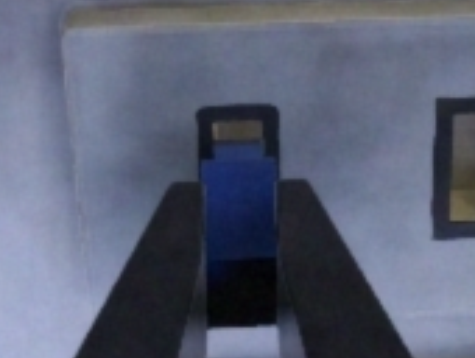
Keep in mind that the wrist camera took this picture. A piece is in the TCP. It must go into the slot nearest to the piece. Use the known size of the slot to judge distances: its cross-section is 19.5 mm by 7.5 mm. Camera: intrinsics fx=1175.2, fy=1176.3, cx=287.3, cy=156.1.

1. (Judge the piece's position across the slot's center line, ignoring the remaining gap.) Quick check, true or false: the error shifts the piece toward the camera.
True
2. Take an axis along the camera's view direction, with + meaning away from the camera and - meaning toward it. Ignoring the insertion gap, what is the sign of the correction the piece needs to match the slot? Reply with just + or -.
+
